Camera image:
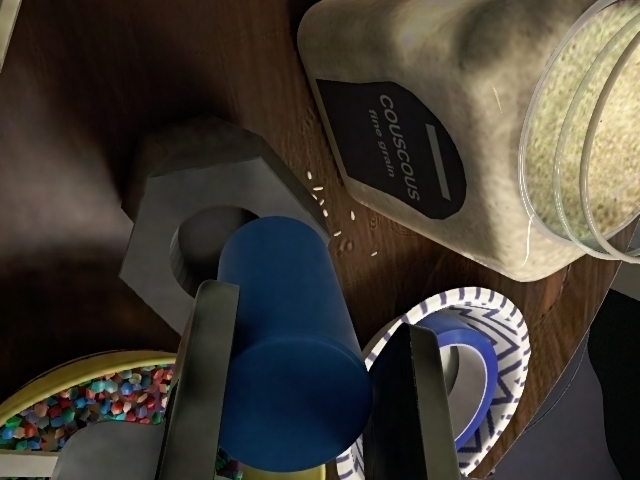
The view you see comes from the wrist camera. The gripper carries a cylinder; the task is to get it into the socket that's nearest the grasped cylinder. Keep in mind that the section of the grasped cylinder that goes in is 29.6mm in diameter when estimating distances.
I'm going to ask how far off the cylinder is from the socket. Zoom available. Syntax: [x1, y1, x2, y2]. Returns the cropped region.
[40, 110, 410, 480]
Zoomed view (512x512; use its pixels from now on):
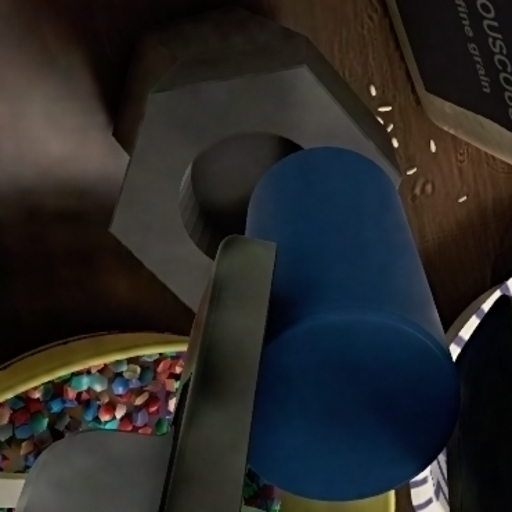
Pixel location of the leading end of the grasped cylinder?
(325, 217)
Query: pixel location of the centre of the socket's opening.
(255, 204)
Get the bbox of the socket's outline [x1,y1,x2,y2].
[178, 131, 331, 273]
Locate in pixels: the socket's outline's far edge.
(250, 273)
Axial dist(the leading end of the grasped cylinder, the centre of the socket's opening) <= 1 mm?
no
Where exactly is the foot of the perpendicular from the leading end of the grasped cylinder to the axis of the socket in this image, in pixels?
(245, 256)
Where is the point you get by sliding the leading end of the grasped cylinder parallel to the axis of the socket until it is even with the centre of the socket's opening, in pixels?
(323, 170)
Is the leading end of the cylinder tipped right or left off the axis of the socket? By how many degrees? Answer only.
left, 2.0 degrees
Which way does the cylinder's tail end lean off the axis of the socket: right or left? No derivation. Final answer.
right
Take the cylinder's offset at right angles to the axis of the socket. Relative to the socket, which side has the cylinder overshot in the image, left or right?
Right
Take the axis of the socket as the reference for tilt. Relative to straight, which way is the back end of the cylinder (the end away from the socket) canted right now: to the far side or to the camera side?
Far side
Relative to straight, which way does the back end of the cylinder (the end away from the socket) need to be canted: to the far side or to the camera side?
Camera side
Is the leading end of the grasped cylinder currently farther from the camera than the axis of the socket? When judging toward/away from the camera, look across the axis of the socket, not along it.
no
